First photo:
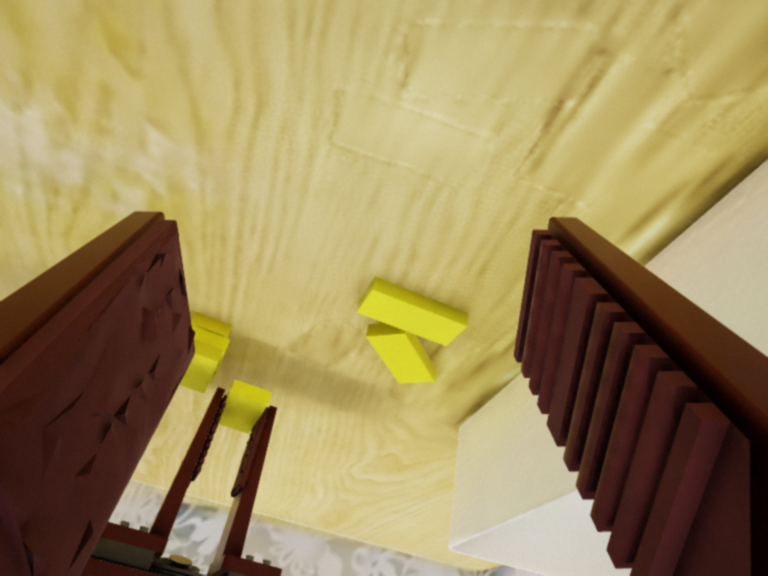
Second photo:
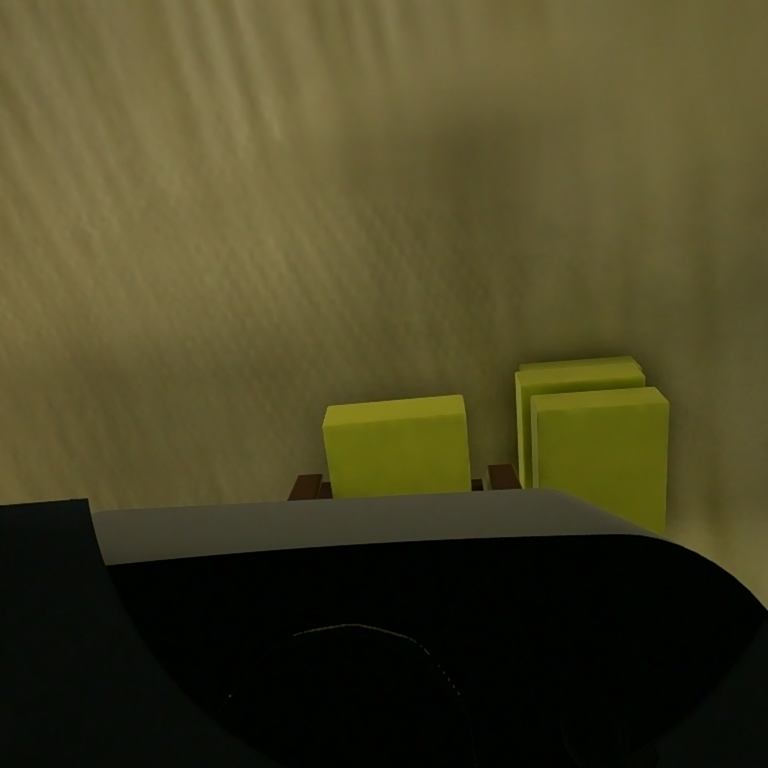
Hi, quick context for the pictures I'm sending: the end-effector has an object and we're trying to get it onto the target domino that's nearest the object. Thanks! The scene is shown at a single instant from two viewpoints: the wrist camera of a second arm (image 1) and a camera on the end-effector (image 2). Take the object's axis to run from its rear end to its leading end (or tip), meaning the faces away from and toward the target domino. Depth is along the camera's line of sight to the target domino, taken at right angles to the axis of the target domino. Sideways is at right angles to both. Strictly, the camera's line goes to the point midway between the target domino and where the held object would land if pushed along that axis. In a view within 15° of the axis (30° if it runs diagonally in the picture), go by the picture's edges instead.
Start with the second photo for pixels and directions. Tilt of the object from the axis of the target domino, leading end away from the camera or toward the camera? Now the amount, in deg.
toward, 2°
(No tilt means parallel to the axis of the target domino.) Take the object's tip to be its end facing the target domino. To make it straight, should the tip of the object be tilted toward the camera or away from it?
The tip should be tilted 2° away from the camera.
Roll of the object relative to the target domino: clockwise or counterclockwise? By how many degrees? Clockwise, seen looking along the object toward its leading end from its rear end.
counterclockwise, 1°
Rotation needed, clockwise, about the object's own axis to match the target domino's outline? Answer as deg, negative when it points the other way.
1
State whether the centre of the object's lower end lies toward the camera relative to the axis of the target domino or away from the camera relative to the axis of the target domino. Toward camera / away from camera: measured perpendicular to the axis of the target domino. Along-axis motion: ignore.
toward
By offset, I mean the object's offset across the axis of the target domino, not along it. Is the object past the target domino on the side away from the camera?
No
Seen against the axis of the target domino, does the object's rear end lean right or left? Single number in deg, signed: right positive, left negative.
0
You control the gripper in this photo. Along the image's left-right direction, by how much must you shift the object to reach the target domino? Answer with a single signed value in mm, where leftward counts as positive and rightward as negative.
-30 mm
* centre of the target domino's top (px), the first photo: [192, 372]
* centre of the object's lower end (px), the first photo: [244, 402]
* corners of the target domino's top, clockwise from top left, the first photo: [178, 347], [219, 362], [204, 393], [168, 381]
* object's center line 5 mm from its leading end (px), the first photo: [241, 410]
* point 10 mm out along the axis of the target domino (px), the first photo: [184, 389]
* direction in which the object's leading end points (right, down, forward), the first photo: [0.16, -0.76, 0.63]
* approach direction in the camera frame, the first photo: [0.17, -0.78, 0.60]
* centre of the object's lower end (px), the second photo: [409, 530]
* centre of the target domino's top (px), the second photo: [602, 535]
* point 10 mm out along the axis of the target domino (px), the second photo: [618, 570]
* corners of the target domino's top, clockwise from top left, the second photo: [535, 410], [671, 400], [662, 648], [541, 654]
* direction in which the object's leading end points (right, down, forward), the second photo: [0.04, -0.36, 0.93]
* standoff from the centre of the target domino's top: 4 mm
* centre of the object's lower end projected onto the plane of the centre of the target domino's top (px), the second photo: [409, 518]
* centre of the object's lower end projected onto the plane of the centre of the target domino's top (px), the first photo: [246, 395]
